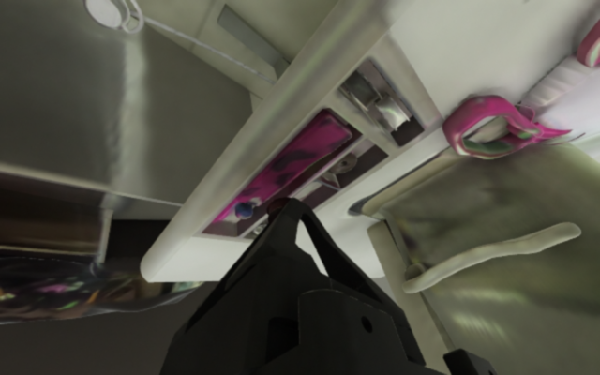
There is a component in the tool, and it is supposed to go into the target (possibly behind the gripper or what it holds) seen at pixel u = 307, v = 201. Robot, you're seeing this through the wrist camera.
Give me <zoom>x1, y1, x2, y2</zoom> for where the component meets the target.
<zoom>100, 70, 340, 310</zoom>
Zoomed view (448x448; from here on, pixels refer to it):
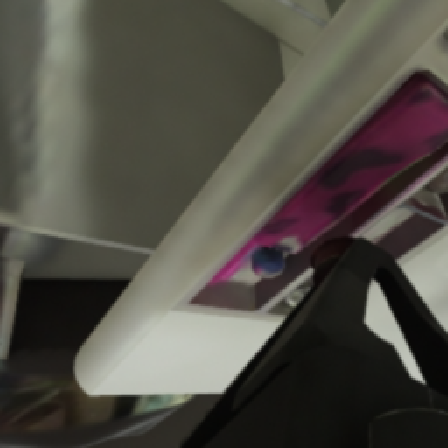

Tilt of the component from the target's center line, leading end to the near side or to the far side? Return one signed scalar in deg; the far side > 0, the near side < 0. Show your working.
Leading end at (339, 257)
10 mm back along its center line: (344, 279)
If it were straight, that would be at (345, 282)
The difference has a component of 2.9 px to the near side
At about 1.36 px/mm, that's 2.9 / 1.36 = 2.1 mm
Its tail end leans asin(2.1 / 10) = 12° that way, so its leading end points to the far side
So: 12

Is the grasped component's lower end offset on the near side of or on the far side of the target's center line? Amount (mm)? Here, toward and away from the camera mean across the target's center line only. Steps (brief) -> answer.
Leading end at (339, 257), target at (386, 244)
Gap along the axis ≈ 15.5 mm
Pushed straight in, it lands at (333, 222)
Its miss has a component of 33.9 px to the near side
Scale that way ≈ 1.35 px/mm
Offset = 33.9 / 1.35 = 25.1 mm
So: near side, 25.1 mm

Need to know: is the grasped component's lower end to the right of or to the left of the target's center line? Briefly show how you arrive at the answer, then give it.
Leading end at (339, 257), target at (386, 244)
Gap along the axis ≈ 15.5 mm
Pushed straight in, it lands at (333, 222)
Its miss has a component of 46.5 px left
Scale that way ≈ 2.51 px/mm
Offset = 46.5 / 2.51 = 18.5 mm
So: left

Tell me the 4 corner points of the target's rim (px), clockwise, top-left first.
(327, 262), (399, 205), (446, 225), (376, 274)

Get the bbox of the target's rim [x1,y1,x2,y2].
[327, 205, 446, 274]

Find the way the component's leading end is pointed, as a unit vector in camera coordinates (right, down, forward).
[-0.21, -0.66, 0.72]

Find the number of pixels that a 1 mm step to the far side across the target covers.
1.2

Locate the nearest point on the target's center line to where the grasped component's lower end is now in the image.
(395, 276)
